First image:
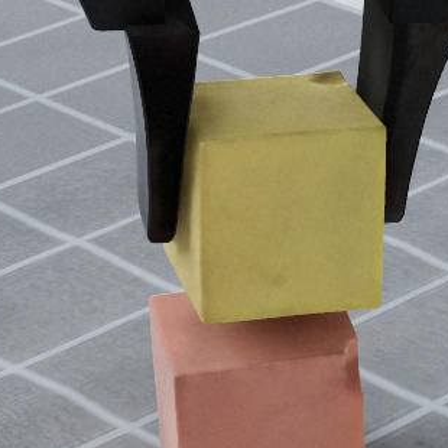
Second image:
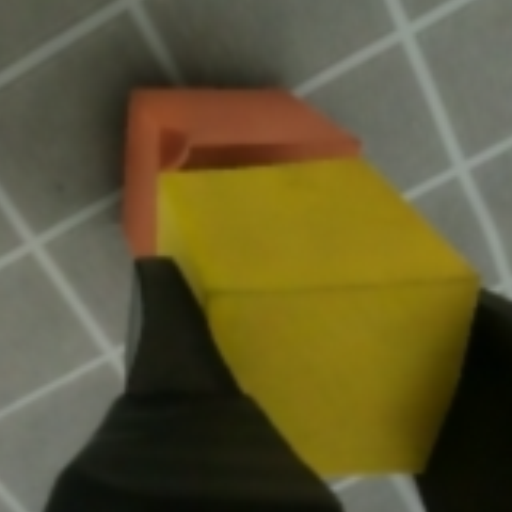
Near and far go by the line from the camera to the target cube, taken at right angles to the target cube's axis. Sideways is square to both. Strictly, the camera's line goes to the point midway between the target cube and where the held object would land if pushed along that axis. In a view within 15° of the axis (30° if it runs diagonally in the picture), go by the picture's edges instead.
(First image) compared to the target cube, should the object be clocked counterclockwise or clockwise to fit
clockwise
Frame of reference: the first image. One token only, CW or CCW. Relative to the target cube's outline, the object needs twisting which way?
CW
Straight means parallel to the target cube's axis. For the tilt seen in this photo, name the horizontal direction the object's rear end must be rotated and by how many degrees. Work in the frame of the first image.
Left, 4.6°
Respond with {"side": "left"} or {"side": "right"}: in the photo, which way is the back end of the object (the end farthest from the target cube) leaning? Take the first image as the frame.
{"side": "right"}
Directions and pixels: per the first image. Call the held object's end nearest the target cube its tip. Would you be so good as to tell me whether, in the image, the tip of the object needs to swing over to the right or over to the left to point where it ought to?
It needs to swing 4.6° over to the right.
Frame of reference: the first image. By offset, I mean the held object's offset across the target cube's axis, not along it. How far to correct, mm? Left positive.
3.6 mm
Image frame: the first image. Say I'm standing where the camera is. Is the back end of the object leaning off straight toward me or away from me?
Away
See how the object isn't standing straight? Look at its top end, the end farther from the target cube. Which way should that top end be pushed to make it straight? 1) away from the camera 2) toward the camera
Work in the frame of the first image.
2
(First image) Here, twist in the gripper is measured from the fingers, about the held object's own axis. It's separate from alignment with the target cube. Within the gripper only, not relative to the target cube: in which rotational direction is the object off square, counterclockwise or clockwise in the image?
Counterclockwise
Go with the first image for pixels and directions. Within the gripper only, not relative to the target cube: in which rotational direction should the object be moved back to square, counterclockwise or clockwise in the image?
Clockwise
